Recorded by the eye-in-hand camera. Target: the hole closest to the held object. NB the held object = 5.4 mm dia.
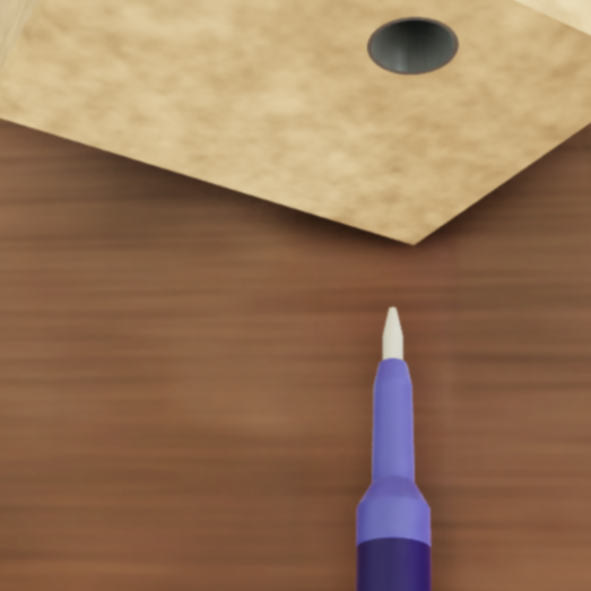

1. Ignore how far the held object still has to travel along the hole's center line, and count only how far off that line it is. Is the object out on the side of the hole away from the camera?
Yes
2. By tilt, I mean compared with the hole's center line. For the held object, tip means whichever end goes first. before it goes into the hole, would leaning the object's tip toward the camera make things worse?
no
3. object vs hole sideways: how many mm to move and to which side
2.1 mm, right
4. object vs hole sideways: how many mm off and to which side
2.1 mm, left
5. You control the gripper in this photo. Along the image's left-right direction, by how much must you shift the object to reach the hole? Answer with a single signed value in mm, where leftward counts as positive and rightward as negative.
-2.1 mm
